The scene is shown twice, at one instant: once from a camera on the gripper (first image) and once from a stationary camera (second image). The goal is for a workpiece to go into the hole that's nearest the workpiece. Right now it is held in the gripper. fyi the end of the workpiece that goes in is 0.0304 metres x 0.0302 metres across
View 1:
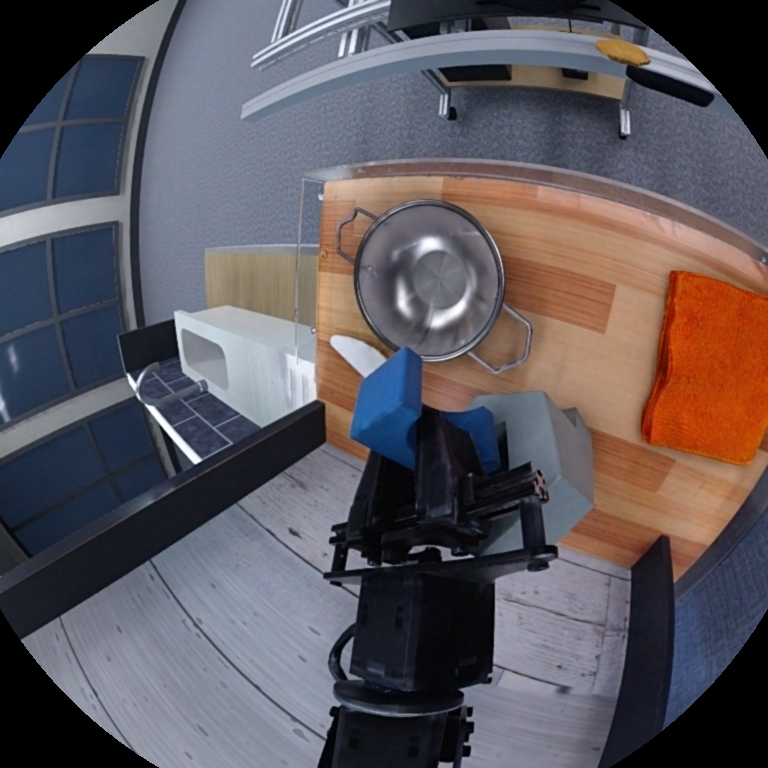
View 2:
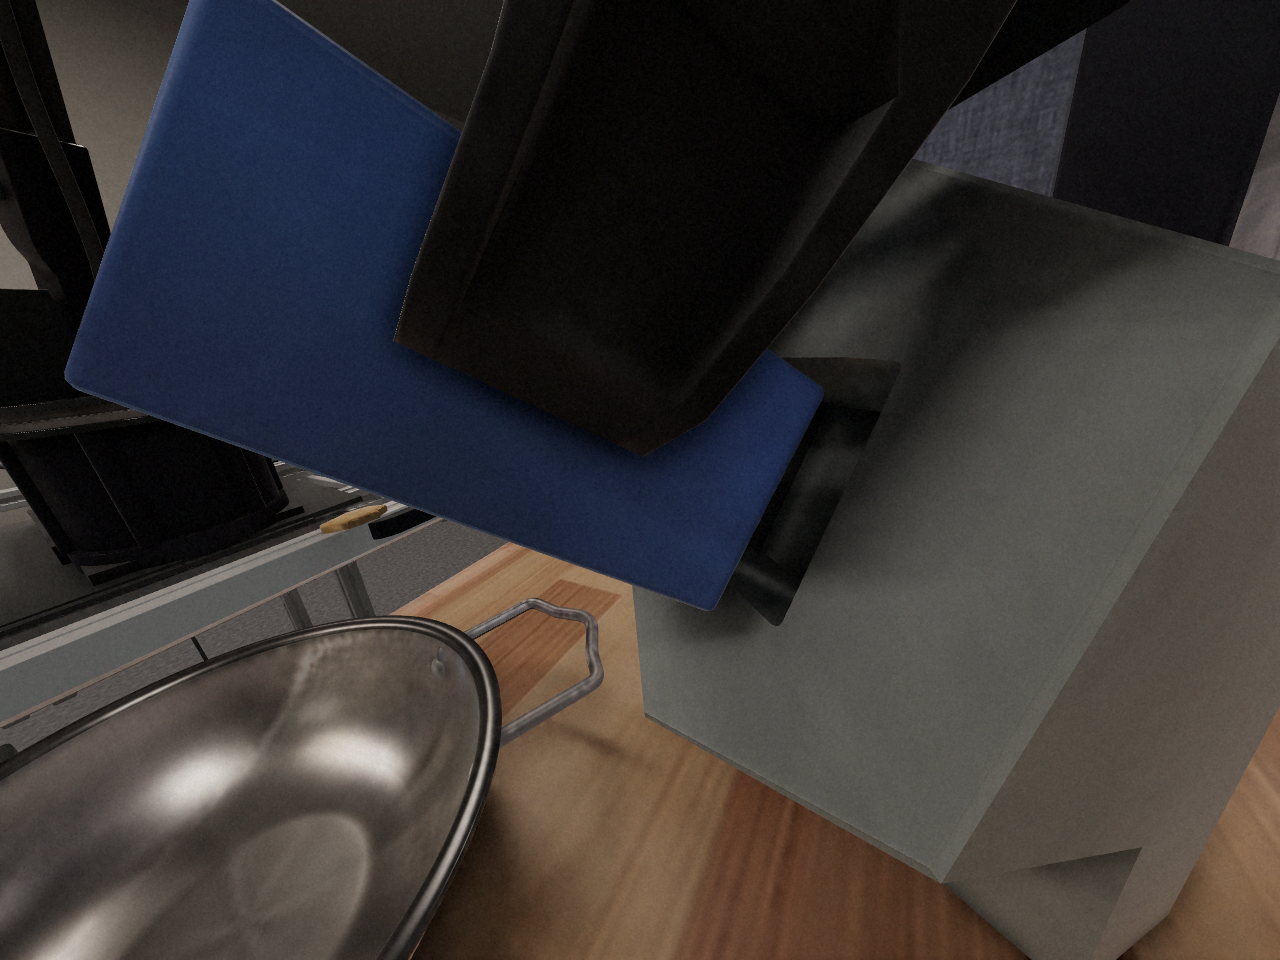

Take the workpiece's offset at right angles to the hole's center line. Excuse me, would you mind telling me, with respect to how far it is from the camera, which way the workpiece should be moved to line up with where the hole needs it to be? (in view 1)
Nearer the camera
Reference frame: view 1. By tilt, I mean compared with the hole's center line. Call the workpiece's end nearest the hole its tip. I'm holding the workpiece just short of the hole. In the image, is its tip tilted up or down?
Up
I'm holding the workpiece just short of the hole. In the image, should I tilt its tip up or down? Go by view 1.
Down
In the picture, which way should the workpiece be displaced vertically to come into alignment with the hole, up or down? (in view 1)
Down
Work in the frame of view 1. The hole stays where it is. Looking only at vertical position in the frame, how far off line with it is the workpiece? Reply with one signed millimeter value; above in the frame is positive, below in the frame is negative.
+2.8 mm
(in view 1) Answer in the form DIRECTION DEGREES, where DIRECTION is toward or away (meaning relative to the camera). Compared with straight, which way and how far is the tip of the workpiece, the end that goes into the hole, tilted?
away 6
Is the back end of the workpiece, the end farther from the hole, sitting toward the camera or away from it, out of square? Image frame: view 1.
Toward the camera
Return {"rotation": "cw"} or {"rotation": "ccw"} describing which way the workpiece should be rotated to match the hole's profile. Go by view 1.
{"rotation": "cw"}
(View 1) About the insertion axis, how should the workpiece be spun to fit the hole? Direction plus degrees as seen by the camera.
CW 2°
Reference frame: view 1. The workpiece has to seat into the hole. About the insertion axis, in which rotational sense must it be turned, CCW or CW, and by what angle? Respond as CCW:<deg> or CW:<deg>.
CW:2
